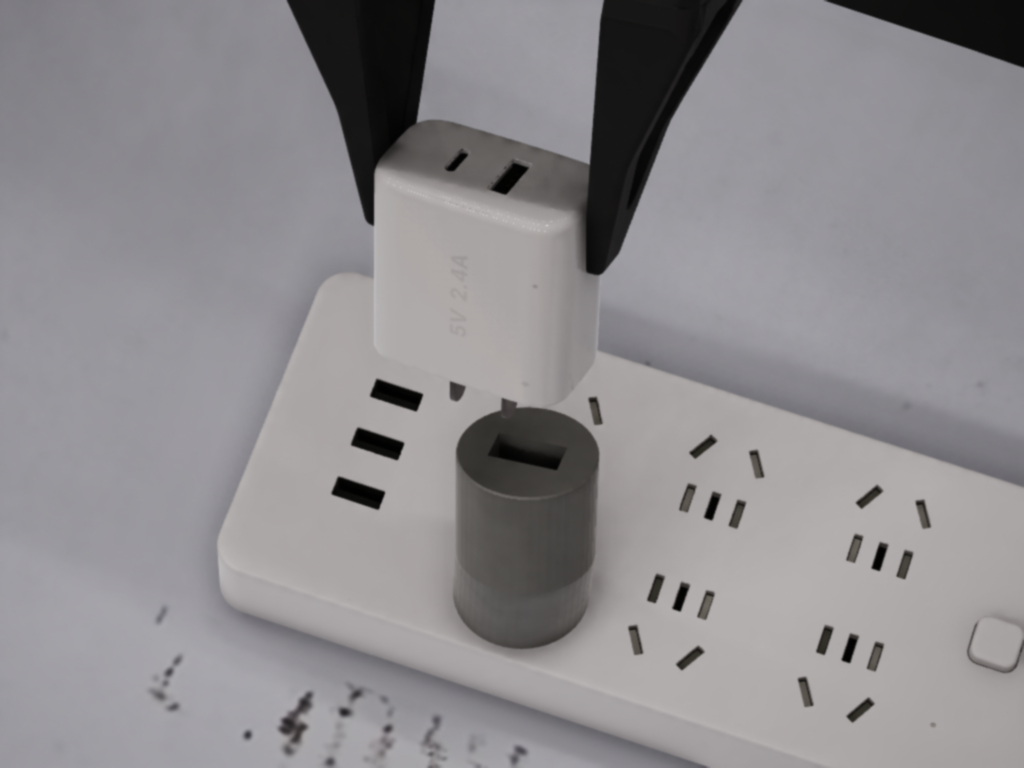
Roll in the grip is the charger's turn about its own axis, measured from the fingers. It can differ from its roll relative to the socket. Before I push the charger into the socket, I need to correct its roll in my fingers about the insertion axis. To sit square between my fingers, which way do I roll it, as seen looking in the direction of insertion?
Counterclockwise

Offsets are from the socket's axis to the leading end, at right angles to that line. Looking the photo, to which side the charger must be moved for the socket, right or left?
Right

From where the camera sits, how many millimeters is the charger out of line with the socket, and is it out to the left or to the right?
10.3 mm, to the left

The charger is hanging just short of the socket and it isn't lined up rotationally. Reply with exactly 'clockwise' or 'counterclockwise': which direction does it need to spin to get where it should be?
counterclockwise

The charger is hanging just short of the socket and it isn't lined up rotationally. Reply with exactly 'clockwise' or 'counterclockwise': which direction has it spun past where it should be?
clockwise

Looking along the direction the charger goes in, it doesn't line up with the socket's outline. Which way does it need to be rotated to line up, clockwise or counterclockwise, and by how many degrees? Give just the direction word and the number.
counterclockwise 9

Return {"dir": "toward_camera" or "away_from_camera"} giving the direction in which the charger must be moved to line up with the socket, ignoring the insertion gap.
{"dir": "away_from_camera"}
